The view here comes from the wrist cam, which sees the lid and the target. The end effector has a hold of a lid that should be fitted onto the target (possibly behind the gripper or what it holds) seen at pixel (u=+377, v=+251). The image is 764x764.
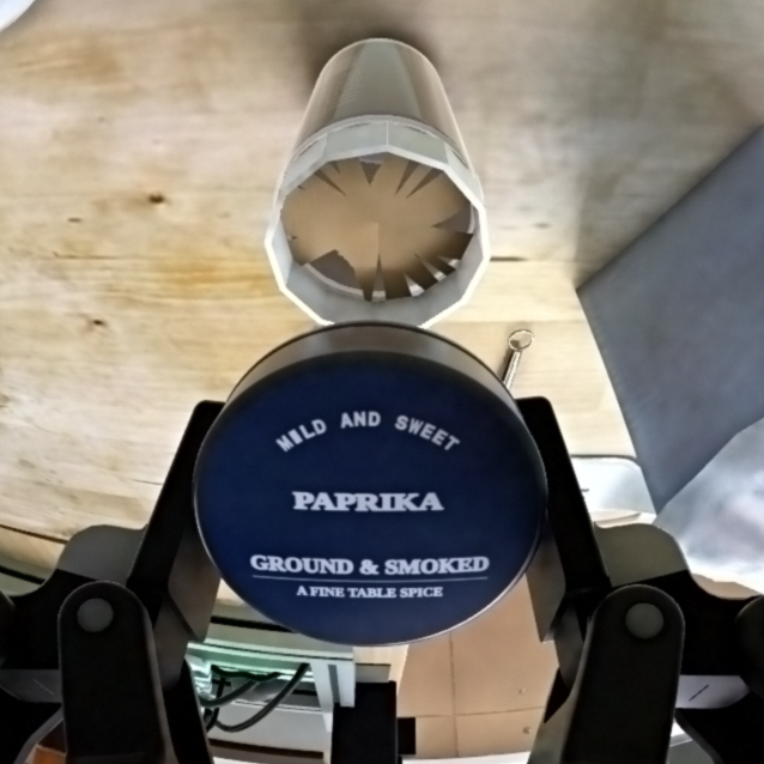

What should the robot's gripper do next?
Tilt the lid's back end 27 degrees farther from the camera, pivoting on its leading end. Move the lid 16.1 mm closer to the camera. Then push it straight on.
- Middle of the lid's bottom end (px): (370, 472)
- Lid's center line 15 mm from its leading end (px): (368, 521)
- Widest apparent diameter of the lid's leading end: 313 px
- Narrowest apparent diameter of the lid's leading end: 271 px
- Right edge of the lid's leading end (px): (527, 471)
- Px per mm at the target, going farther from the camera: 4.2
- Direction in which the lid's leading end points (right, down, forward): [0.01, -0.08, 1.00]
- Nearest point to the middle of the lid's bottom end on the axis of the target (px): (373, 408)
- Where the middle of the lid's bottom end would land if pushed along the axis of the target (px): (375, 314)
